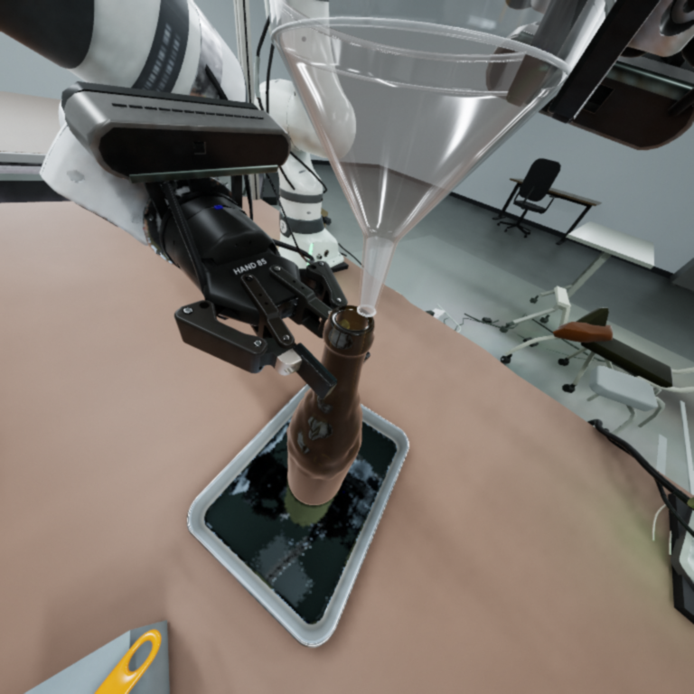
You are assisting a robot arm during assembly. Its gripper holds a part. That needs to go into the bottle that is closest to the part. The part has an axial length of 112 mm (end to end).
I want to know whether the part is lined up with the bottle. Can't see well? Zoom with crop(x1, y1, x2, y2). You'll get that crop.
crop(290, 250, 400, 360)
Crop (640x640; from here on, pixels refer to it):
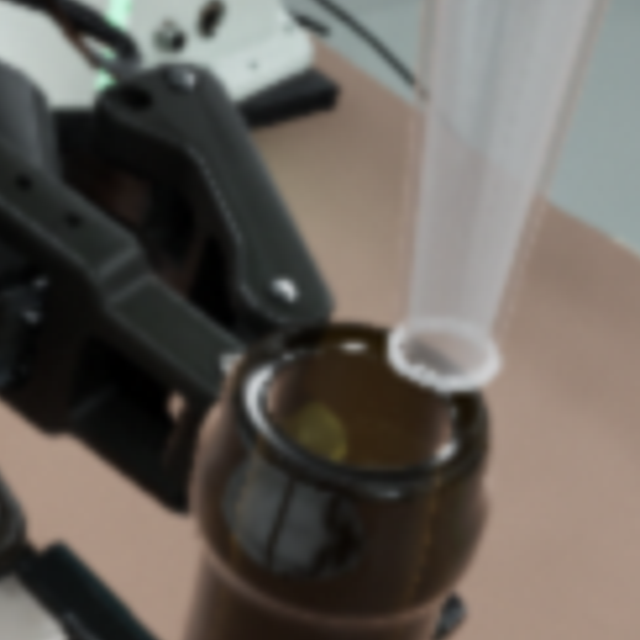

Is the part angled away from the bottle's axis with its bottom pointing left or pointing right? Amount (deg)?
4.0° right

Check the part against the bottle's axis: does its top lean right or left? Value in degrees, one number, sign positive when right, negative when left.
-4.0

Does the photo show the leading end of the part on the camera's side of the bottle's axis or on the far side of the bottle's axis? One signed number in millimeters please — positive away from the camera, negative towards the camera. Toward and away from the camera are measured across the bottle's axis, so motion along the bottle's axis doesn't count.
7.6

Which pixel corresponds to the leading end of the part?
x=442, y=359

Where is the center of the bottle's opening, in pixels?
x=362, y=401

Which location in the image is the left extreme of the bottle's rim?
x=269, y=376

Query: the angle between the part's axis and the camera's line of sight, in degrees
56.0

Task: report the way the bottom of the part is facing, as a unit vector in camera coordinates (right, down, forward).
[-0.11, 0.72, 0.68]

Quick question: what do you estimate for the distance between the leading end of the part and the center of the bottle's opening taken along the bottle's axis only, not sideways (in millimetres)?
2.4

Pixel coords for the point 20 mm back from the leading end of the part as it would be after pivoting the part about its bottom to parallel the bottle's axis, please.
x=488, y=194

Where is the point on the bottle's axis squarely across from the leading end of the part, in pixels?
x=366, y=383

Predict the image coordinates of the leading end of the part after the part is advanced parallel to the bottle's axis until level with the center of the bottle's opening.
x=437, y=376
